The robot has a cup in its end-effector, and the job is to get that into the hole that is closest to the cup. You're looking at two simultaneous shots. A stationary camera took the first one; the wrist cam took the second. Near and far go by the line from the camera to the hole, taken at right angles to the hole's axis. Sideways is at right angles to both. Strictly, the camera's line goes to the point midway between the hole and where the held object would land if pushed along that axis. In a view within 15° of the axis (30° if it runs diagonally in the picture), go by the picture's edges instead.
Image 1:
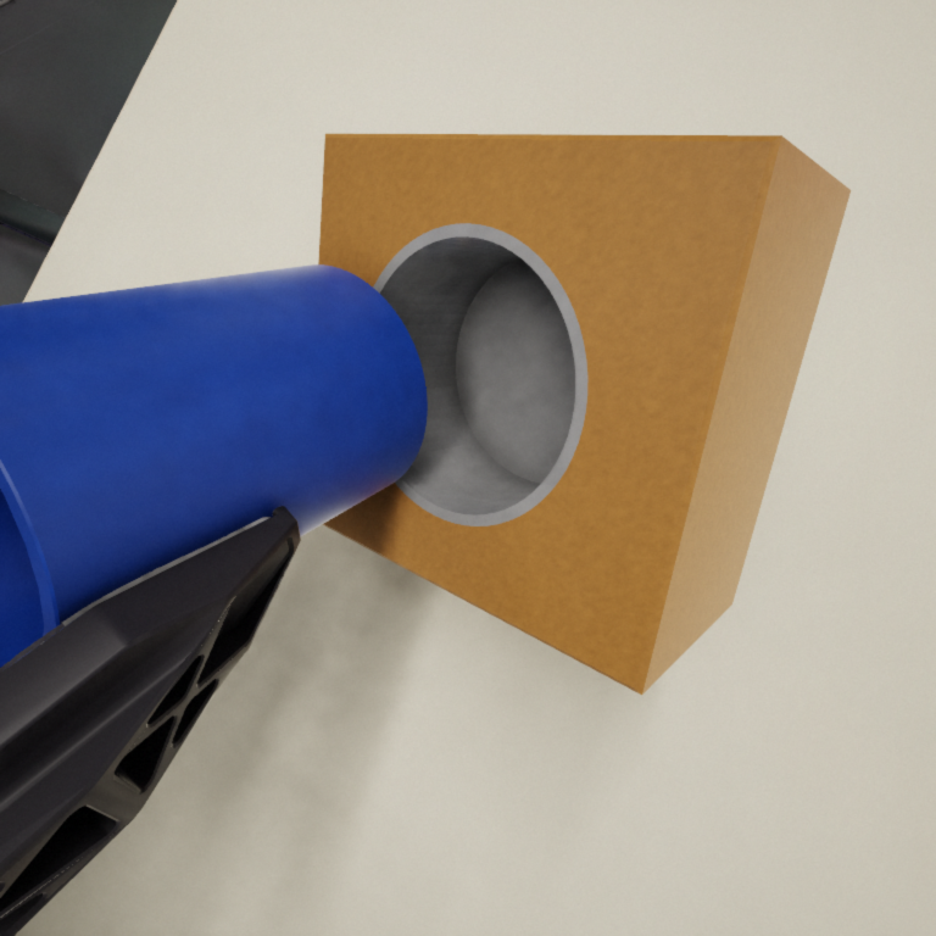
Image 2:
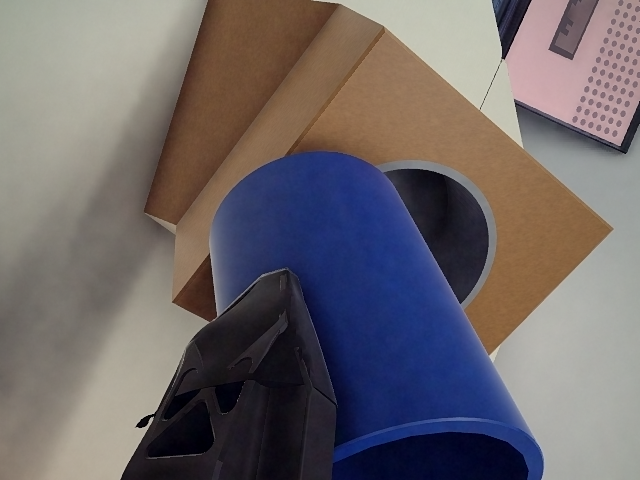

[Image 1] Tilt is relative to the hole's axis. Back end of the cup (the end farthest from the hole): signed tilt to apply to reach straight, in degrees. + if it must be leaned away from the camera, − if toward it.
6°

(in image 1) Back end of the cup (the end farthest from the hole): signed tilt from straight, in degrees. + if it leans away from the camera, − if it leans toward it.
-6°

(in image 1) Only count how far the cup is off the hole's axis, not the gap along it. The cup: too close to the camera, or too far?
Too far

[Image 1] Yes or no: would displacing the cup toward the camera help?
Yes

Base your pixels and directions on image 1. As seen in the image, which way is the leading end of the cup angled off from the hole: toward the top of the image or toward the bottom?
top

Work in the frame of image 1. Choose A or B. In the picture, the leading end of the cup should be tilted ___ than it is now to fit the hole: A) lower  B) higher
A
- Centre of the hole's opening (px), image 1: (455, 381)
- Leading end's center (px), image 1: (333, 384)
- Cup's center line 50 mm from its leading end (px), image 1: (116, 459)
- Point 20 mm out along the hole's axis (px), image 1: (381, 389)
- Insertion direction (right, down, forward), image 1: [0.63, -0.17, 0.76]
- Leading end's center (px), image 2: (308, 237)
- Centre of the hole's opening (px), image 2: (398, 259)
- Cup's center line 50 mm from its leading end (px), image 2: (359, 395)
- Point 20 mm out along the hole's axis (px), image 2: (421, 297)
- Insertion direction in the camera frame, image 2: [-0.18, -0.45, 0.88]
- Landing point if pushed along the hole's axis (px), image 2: (304, 226)
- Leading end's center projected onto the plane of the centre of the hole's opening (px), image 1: (356, 382)
